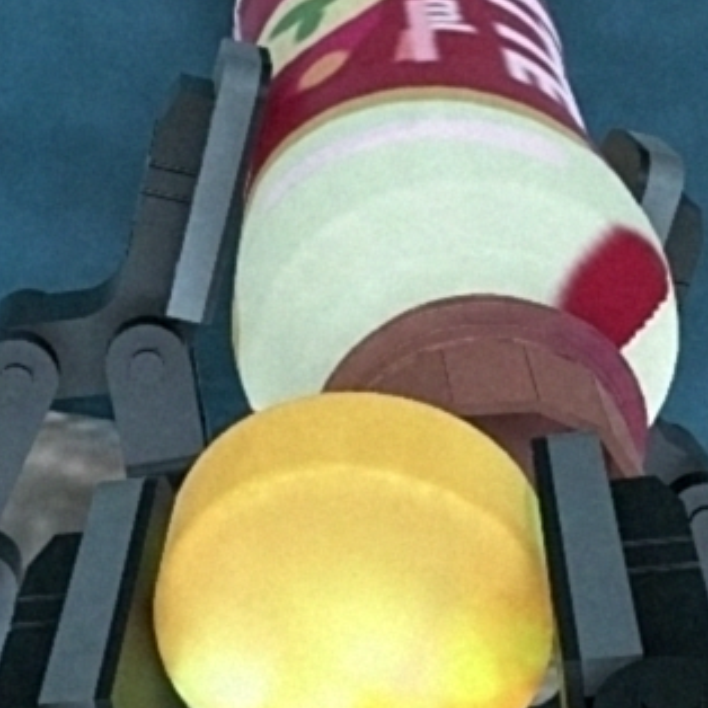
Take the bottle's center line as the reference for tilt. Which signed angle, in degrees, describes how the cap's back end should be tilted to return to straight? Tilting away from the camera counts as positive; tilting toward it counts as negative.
+1.6°
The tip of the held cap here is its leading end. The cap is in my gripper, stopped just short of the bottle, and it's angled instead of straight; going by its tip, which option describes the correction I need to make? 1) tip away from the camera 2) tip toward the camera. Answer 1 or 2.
2
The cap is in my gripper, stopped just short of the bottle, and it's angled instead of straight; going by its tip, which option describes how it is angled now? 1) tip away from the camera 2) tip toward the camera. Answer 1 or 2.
1
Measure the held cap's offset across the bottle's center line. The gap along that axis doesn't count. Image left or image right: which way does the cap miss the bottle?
Image left
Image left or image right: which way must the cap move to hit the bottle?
Image right
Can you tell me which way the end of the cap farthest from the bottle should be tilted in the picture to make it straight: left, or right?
Right
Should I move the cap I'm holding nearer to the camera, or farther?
I should move it farther.
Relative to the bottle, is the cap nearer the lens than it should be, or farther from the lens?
Nearer
